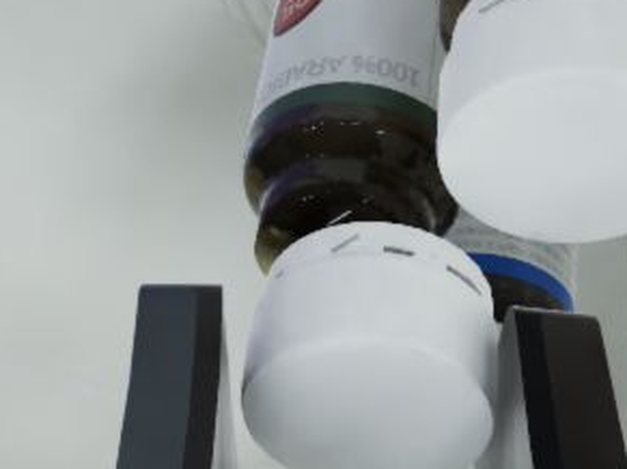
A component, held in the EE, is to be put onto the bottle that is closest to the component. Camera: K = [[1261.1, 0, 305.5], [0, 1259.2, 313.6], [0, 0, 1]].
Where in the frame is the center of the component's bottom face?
[377, 303]

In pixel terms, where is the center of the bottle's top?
[341, 260]

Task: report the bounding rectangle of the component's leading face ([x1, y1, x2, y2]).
[265, 220, 493, 376]

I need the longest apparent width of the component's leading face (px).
229 px

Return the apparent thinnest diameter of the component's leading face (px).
154 px

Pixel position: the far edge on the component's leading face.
[366, 374]

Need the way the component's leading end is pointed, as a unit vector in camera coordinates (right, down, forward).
[0.11, -0.74, 0.66]

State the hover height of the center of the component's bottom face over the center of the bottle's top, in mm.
13 mm

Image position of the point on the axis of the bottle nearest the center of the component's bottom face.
[326, 362]

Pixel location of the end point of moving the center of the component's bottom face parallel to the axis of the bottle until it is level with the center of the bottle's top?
[390, 196]

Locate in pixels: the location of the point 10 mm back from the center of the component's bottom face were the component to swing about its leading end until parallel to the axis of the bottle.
[365, 398]

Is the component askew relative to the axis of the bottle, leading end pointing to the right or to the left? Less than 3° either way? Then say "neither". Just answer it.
neither

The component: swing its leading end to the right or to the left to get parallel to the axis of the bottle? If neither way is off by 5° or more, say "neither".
neither

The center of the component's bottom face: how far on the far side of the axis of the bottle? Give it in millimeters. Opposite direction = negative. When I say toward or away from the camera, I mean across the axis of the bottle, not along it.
-11

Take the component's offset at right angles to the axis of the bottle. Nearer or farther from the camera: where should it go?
farther

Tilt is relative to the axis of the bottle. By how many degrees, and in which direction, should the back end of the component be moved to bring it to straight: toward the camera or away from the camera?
7.7°, away from the camera

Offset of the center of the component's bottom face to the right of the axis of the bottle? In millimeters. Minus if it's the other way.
4

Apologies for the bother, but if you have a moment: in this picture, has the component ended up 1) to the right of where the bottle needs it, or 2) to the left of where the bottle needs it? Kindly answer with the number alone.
1

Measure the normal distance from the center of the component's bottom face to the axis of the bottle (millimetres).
12 mm
